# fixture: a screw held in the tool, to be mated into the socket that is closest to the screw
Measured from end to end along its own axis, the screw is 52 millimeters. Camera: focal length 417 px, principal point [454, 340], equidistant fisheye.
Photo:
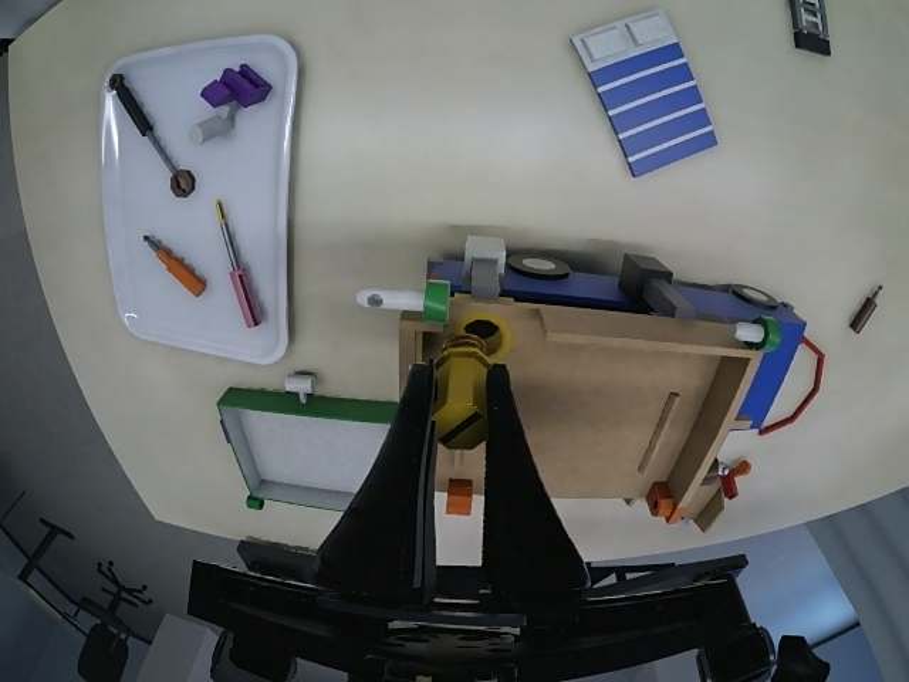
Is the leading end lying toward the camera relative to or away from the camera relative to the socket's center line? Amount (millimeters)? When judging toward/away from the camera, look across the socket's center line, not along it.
3.9 mm toward
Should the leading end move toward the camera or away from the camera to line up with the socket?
away
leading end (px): [464, 347]
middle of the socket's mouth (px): [481, 340]
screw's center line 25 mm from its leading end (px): [462, 380]
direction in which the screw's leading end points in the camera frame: [0.05, -0.47, 0.88]
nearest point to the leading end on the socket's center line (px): [481, 356]
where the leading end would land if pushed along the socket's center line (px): [465, 331]
